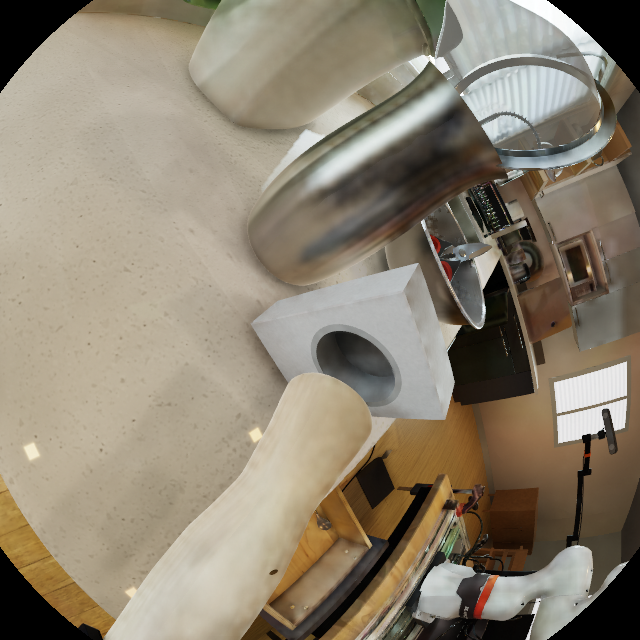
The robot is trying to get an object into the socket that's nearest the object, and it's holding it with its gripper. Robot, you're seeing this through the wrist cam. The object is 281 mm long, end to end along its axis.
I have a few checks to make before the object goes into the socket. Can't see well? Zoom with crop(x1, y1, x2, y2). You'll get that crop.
crop(120, 260, 500, 640)
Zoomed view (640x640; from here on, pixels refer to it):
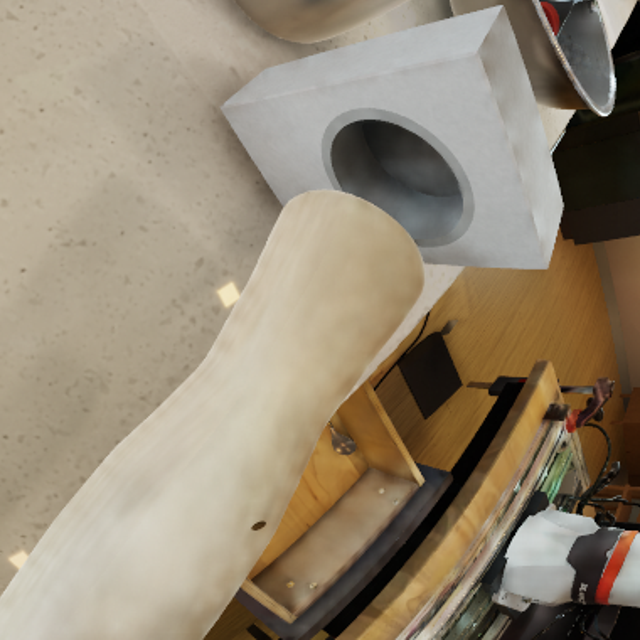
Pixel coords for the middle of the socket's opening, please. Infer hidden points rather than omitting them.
(394, 185)
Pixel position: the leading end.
(359, 240)
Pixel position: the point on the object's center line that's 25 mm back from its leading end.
(315, 314)
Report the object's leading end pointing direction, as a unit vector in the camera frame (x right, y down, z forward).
[0.46, -0.57, 0.69]
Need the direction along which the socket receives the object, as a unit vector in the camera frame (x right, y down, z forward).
[0.50, -0.54, 0.68]
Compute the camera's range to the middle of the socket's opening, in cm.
13.4 cm
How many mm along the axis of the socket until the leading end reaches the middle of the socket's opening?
19.5 mm
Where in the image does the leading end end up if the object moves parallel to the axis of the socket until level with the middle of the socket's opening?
(390, 193)
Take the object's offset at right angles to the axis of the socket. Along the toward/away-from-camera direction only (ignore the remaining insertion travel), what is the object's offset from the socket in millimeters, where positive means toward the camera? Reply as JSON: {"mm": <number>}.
{"mm": -4.3}
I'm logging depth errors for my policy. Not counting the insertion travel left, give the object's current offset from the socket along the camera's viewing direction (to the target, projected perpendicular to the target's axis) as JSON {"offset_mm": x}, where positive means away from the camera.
{"offset_mm": 4.3}
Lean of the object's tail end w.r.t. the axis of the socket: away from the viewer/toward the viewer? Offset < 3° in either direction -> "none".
none
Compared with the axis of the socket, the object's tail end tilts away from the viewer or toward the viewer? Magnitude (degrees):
0°
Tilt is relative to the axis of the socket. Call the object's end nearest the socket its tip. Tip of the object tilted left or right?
Left
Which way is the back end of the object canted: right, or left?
It's canted right.
